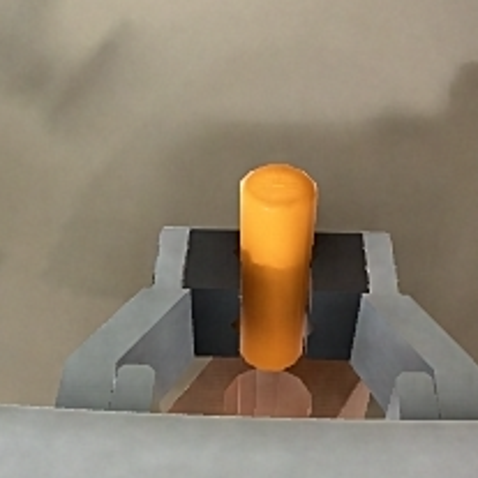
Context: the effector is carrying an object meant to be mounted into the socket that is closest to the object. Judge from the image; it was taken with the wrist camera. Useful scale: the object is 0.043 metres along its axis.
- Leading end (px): [270, 349]
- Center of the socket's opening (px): [267, 401]
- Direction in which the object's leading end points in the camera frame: [0.03, 0.69, 0.72]
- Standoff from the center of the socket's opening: 6.3 mm
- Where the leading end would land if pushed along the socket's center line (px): [269, 368]
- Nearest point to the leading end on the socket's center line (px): [269, 383]

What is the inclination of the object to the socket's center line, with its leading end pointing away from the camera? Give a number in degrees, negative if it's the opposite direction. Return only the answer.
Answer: 0.6

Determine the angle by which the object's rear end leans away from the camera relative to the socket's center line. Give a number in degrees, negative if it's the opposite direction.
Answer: -0.6

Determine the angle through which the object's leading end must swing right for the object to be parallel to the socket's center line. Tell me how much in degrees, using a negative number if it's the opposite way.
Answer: -0.3

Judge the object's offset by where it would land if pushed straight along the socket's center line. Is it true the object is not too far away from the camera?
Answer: No
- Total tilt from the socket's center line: 0.7°
